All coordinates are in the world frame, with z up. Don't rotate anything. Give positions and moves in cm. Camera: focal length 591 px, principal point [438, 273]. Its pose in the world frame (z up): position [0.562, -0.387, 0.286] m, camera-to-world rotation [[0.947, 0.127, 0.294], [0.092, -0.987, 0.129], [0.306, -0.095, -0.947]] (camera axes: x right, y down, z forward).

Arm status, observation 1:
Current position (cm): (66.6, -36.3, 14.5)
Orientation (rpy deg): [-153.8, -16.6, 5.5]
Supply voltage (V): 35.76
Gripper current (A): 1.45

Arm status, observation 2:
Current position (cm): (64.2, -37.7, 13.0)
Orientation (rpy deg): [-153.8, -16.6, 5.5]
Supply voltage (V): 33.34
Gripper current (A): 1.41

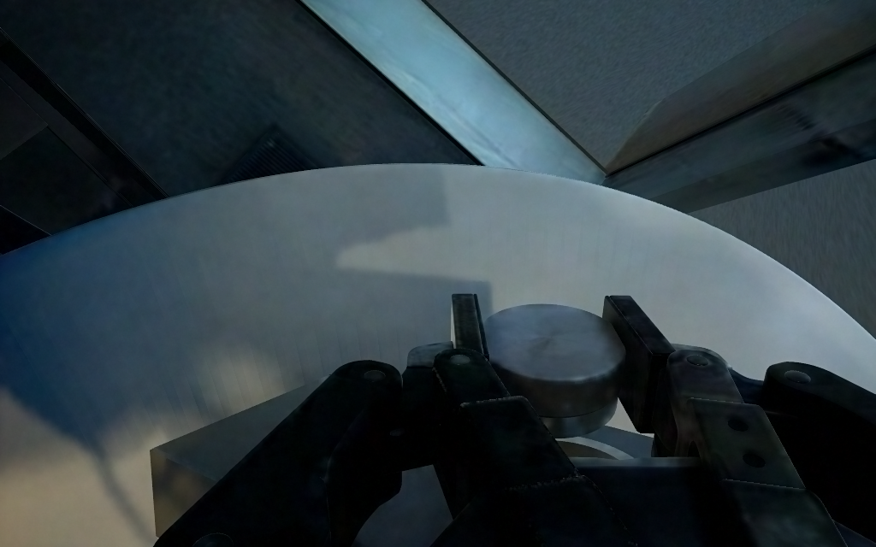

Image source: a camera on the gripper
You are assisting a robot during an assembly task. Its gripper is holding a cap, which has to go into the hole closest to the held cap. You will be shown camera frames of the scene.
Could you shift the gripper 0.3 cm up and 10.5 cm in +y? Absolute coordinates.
(64.2, -27.2, 13.3)
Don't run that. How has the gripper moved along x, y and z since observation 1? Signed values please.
(-2.4, -1.4, -1.5)
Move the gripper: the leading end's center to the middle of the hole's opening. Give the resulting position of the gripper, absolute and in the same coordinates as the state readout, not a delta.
(64.9, -39.9, 12.9)
